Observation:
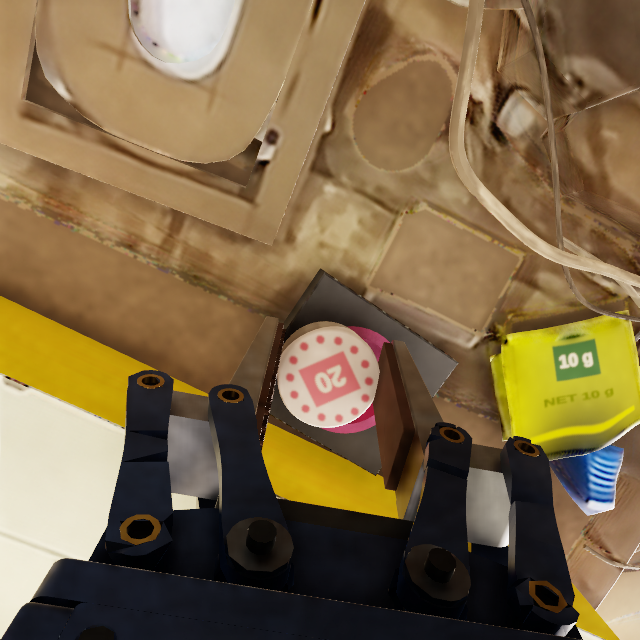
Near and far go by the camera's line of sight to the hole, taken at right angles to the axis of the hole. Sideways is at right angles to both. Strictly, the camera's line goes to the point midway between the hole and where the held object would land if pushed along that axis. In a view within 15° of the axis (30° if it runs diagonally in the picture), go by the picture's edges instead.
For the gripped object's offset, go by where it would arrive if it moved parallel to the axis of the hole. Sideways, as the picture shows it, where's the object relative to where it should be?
Too far left
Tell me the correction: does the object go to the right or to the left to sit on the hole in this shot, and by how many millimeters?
To the right, 6.3 millimeters
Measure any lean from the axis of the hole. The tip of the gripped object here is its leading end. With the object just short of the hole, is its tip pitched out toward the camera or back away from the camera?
Back away from the camera
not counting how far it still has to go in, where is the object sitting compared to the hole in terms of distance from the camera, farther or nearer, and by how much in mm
nearer, 12.6 mm
